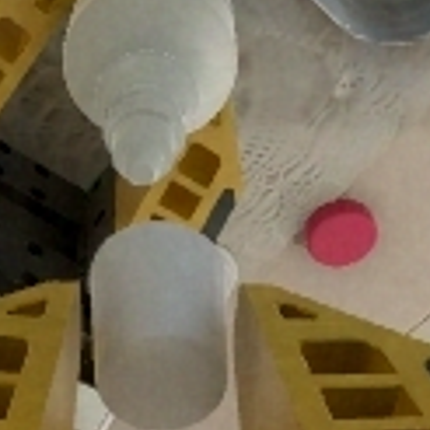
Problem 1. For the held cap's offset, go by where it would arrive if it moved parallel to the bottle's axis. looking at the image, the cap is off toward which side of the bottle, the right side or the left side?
the right side

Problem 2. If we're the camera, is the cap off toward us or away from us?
away from us

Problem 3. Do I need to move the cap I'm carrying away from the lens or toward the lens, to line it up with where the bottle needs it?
I need to move it toward the lens.

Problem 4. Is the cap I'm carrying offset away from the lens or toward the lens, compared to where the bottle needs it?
It's offset away from the lens.

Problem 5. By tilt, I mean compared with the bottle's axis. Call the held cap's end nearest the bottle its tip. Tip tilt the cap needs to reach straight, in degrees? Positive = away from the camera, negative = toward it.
-8°

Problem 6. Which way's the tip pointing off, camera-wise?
Away from the camera.
